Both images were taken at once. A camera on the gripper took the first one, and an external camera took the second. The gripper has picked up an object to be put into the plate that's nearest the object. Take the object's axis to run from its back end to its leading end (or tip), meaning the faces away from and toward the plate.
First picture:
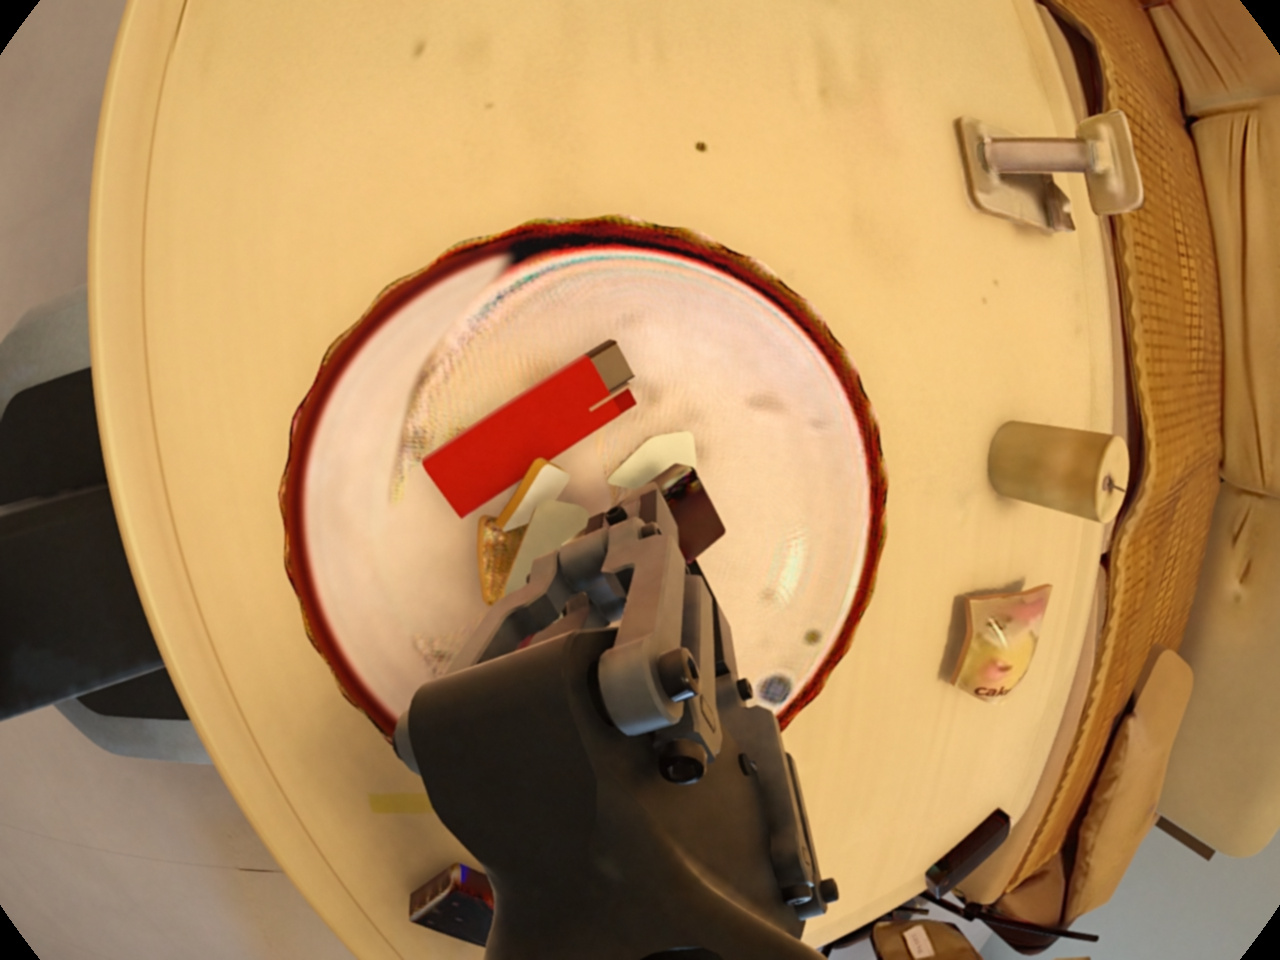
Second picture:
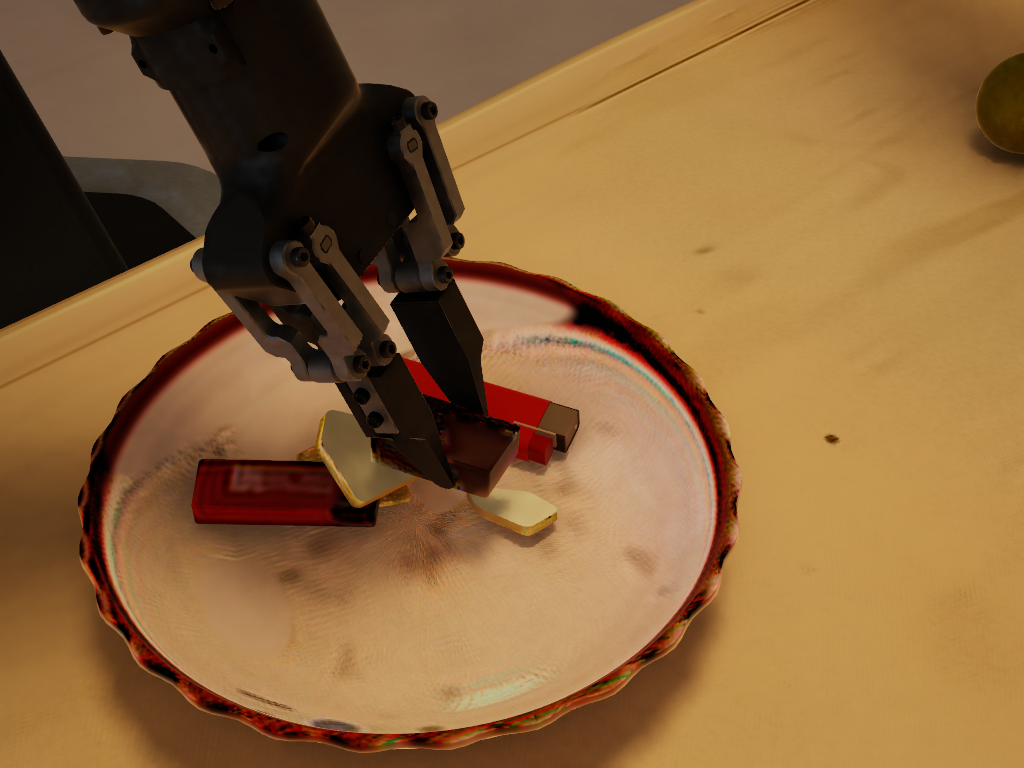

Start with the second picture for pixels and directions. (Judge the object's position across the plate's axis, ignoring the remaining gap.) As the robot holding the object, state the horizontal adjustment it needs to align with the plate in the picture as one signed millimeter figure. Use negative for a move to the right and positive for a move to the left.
+10.1 mm
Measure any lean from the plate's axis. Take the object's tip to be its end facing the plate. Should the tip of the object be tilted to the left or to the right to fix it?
The tip should be tilted to the right.
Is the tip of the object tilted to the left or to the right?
The tip is tilted to the left.
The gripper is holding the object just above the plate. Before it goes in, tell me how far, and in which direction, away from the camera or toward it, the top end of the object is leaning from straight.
1.7 degrees, toward the camera
